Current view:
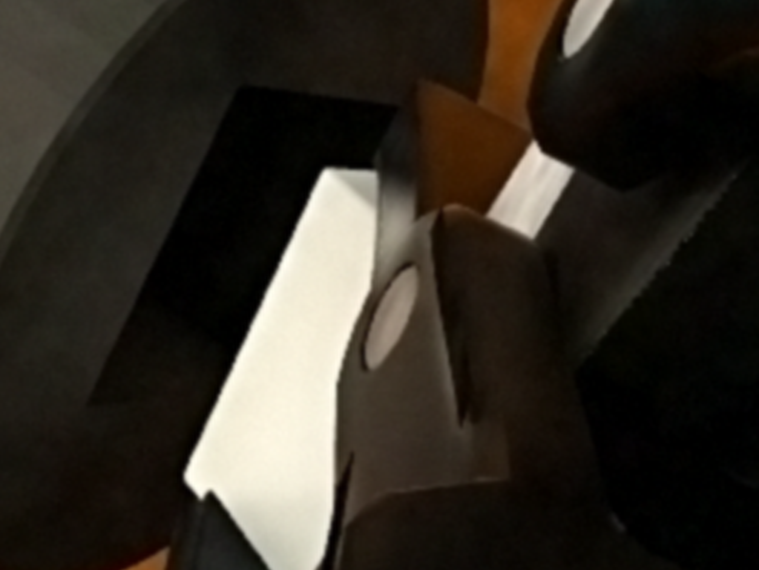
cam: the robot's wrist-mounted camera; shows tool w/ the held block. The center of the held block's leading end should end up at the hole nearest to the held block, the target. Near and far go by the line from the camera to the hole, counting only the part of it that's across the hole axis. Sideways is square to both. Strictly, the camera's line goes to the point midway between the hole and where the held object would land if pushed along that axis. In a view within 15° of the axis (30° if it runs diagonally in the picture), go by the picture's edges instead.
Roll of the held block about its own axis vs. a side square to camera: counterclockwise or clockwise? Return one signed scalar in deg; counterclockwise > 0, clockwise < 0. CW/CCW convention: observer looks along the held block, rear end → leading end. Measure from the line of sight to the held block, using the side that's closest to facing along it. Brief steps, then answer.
Across its leading end, its midline runs from [306, 466] to [445, 173]
Square to the camera, that would run from [256, 454] to [490, 195]
So it's rolled about 28° counterclockwise
Answer: 28
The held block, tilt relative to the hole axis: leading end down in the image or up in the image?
up
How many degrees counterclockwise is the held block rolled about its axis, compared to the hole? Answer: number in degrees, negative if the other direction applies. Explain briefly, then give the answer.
Across its leading end, its midline runs from [306, 466] to [445, 173]
Matched to the hole, that would run from [292, 466] to [459, 175]
So it's rolled about 7° counterclockwise
Answer: 7
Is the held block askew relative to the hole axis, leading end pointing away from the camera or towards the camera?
away
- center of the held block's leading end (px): [374, 323]
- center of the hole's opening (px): [255, 246]
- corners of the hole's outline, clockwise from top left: [239, 83], [404, 106], [268, 381], [83, 408]
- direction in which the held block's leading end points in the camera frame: [-0.55, -0.41, 0.72]
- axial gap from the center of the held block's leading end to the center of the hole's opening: 11.0 mm
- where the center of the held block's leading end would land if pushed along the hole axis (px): [257, 241]
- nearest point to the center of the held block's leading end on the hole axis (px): [372, 328]
